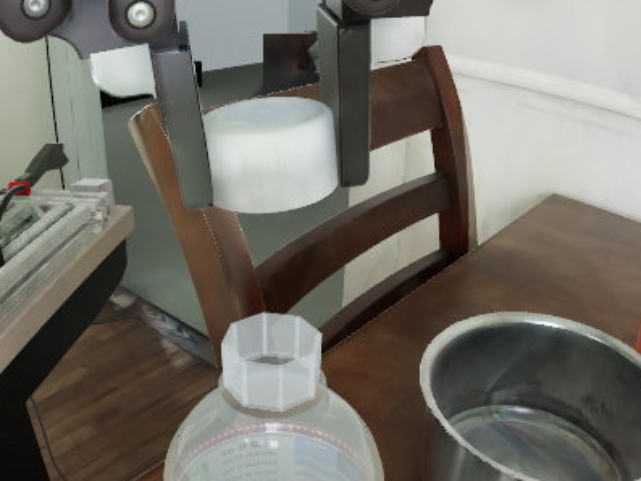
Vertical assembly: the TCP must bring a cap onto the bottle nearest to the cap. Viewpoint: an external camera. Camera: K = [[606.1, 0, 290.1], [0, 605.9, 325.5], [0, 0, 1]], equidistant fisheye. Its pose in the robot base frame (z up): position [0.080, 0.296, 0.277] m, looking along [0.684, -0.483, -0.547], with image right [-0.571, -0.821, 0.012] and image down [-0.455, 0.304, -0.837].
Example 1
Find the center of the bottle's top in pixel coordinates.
(272, 338)
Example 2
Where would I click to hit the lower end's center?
(271, 184)
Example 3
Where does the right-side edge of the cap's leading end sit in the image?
(338, 179)
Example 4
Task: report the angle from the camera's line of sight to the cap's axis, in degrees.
67°
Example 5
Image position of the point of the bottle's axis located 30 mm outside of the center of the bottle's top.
(272, 224)
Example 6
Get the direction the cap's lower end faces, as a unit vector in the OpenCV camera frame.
[0.08, 0.80, 0.59]
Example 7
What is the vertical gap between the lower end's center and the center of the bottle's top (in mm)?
36.7 mm
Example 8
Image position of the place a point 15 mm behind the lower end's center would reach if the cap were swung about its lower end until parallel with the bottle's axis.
(271, 119)
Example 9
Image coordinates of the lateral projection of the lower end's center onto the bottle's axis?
(272, 195)
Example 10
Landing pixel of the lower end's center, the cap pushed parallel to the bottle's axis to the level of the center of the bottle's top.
(271, 323)
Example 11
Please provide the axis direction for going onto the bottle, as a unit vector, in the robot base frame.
[0.00, 0.00, -1.00]
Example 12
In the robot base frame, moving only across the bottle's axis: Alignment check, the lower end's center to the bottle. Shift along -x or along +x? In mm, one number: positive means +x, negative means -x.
-6.0
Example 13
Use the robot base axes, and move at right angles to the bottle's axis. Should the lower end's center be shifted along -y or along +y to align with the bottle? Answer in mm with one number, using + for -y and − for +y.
-3.7
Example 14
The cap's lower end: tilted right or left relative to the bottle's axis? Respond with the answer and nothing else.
Right
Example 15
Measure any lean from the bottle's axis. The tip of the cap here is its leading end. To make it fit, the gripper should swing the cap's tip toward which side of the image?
Left
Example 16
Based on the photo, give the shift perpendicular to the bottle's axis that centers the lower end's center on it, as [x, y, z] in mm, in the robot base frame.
[-6.0, 3.7, 0.0]
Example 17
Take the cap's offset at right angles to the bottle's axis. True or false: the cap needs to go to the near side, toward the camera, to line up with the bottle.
True
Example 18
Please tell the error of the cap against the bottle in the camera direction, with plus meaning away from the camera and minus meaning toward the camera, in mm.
+7.0 mm
